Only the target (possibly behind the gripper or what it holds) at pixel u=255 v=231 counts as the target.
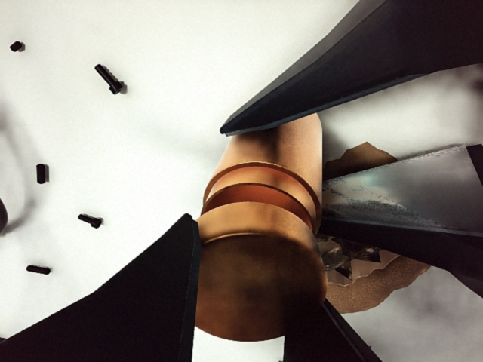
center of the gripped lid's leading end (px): (248, 260)
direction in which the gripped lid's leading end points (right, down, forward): [0.01, -0.49, 0.87]
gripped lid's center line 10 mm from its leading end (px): (248, 292)
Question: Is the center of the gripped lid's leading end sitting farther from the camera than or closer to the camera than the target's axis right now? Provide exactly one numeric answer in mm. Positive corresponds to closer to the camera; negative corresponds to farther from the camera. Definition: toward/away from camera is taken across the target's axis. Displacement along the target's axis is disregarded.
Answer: 0
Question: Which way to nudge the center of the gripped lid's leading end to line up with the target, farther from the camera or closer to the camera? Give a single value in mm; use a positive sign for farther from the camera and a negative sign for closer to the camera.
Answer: 0
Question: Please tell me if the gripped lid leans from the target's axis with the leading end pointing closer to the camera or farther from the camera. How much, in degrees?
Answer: 6° farther
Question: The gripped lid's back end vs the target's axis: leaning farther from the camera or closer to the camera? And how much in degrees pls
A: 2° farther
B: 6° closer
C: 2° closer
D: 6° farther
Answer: B
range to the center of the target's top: 9.1 cm
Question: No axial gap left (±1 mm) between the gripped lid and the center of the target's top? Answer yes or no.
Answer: no
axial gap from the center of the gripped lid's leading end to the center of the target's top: 10 mm
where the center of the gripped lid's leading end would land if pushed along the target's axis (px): (255, 232)
